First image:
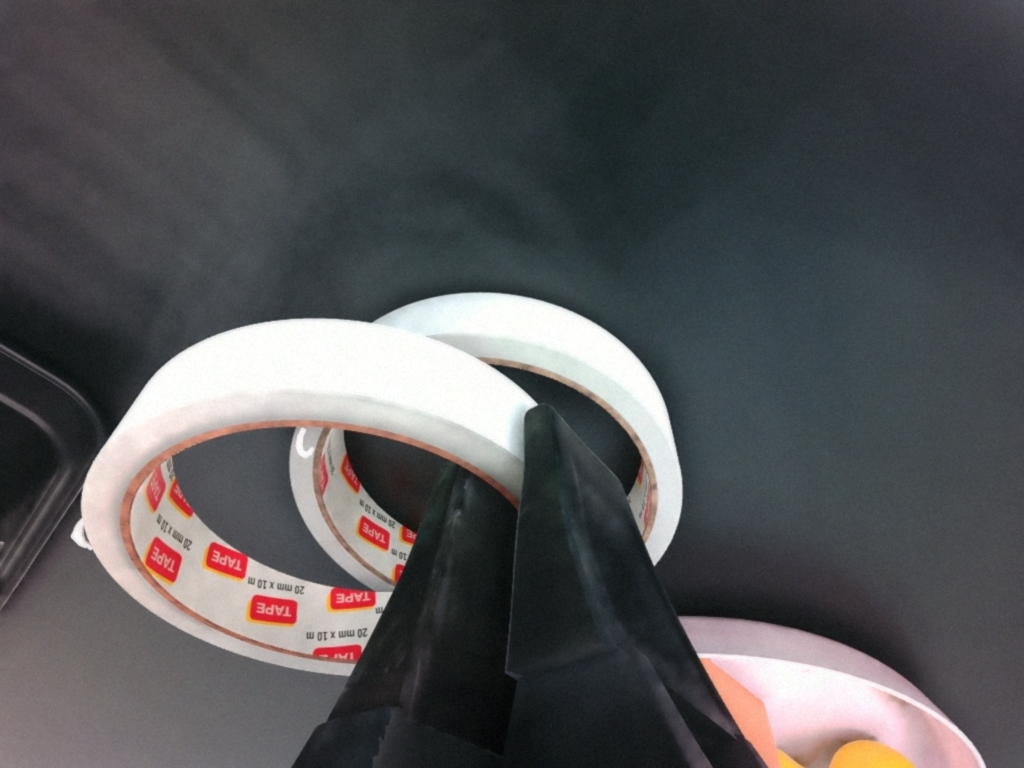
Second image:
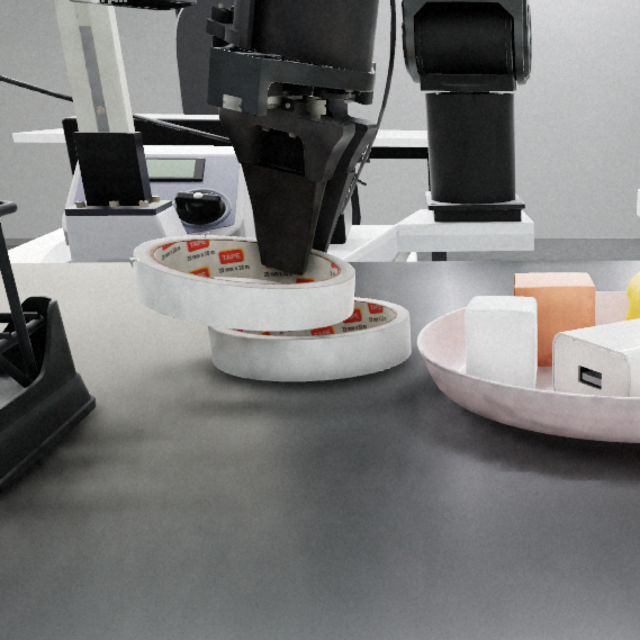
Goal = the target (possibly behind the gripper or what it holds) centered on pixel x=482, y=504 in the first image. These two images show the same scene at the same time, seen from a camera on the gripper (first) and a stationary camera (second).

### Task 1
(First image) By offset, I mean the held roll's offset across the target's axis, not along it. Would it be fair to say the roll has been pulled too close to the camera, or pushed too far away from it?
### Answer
pulled
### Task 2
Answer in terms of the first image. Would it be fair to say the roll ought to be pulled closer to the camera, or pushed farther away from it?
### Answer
pushed
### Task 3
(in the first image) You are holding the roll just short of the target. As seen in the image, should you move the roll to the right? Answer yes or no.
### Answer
Yes
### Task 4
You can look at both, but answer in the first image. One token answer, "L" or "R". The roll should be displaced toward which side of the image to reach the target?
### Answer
R
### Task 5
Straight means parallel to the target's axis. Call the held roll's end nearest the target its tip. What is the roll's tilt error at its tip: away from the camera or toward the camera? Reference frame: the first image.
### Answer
The tip is off by 6° toward the camera.
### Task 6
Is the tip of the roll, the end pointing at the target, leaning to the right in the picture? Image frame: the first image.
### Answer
No
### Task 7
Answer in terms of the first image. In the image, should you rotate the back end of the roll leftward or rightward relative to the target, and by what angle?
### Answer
Leftward, 6°
